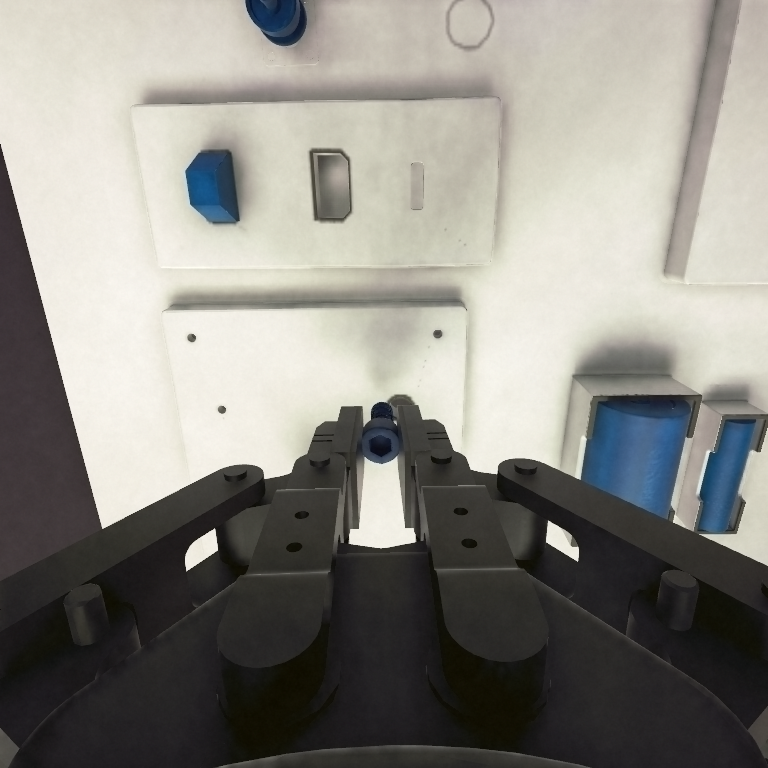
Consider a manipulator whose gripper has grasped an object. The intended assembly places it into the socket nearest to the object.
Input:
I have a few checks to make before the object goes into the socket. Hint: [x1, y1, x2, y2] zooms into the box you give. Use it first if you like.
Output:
[330, 340, 440, 450]
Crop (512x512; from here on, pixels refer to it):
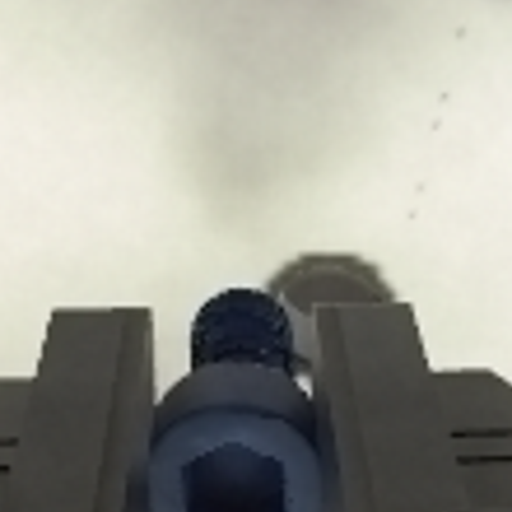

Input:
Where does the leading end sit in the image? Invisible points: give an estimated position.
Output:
(241, 333)

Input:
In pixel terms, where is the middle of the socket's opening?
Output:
(330, 318)

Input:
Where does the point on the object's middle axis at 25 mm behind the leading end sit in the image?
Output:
(236, 471)

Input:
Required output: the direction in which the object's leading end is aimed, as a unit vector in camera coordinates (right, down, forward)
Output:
[0.01, -0.32, 0.95]

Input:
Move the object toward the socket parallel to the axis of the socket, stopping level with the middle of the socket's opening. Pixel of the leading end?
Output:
(244, 275)

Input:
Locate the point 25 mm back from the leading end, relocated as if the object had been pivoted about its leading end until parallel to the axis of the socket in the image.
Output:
(234, 485)

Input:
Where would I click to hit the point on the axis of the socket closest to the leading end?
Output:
(333, 377)

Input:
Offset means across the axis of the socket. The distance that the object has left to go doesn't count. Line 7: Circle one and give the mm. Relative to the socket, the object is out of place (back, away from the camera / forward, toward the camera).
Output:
Forward, toward the camera, 3.8 mm

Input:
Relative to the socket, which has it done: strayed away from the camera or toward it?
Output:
toward

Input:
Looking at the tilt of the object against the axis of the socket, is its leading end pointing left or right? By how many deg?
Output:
0 deg

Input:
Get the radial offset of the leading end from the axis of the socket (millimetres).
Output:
8.1 mm
